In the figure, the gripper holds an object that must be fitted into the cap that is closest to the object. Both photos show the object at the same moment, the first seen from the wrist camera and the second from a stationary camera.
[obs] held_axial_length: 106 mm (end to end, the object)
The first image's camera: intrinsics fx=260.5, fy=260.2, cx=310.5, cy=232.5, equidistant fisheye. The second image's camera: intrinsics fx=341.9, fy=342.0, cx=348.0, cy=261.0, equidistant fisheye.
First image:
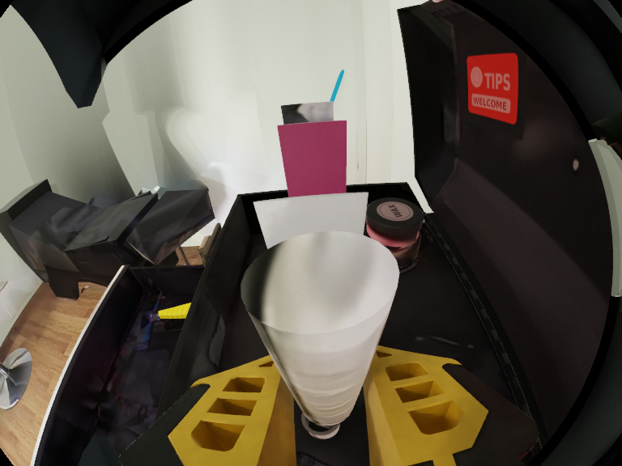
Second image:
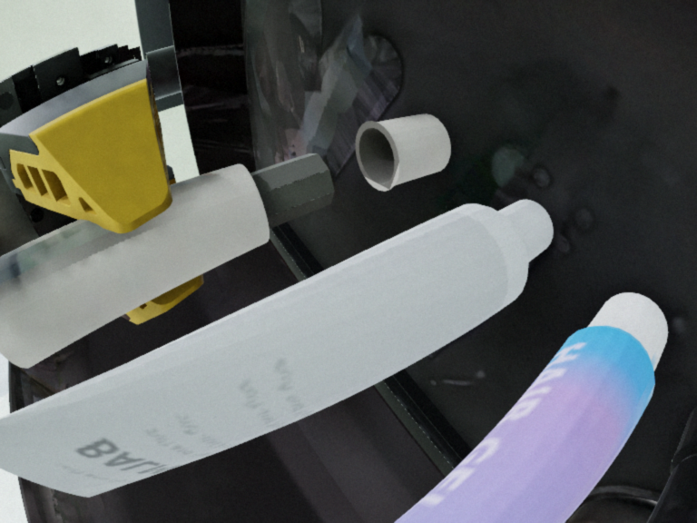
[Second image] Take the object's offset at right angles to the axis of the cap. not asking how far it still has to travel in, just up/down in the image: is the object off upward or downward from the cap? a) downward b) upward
a
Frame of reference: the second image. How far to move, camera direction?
4.5 mm toward the camera.
